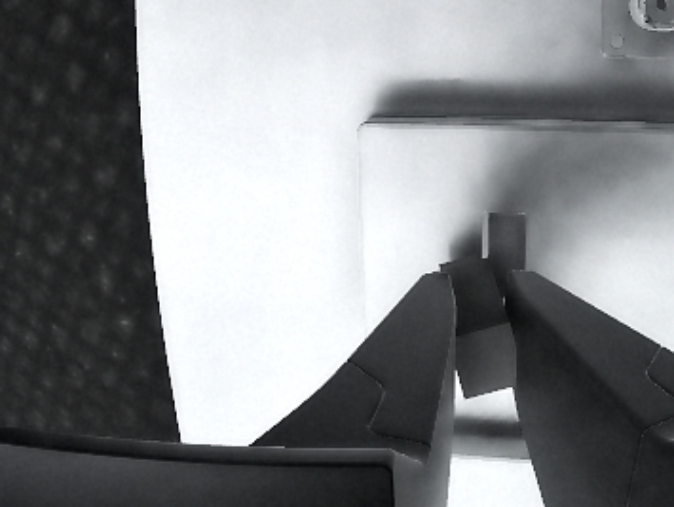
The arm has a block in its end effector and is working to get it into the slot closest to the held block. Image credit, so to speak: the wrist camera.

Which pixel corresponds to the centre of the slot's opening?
(503, 267)
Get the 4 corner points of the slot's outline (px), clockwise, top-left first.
(482, 212), (526, 213), (523, 319), (480, 317)
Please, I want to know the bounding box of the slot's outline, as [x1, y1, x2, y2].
[480, 212, 526, 319]
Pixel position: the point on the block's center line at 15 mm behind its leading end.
(478, 336)
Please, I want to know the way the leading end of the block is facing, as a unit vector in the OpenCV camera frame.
[-0.04, -0.09, 1.00]
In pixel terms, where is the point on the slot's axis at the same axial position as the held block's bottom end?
(501, 271)
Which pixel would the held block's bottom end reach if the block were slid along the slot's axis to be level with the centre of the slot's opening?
(471, 303)
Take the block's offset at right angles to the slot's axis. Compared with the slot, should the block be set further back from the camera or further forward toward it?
Further forward
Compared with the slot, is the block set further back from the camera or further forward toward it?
Further back
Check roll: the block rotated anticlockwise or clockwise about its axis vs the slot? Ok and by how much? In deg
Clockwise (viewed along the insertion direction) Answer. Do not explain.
15° anticlockwise
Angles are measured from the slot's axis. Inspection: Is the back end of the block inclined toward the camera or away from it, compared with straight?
The back end is inclined 9° toward the camera.
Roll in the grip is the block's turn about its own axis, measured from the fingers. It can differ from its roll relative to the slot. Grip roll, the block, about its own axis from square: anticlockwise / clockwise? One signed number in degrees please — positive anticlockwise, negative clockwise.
14
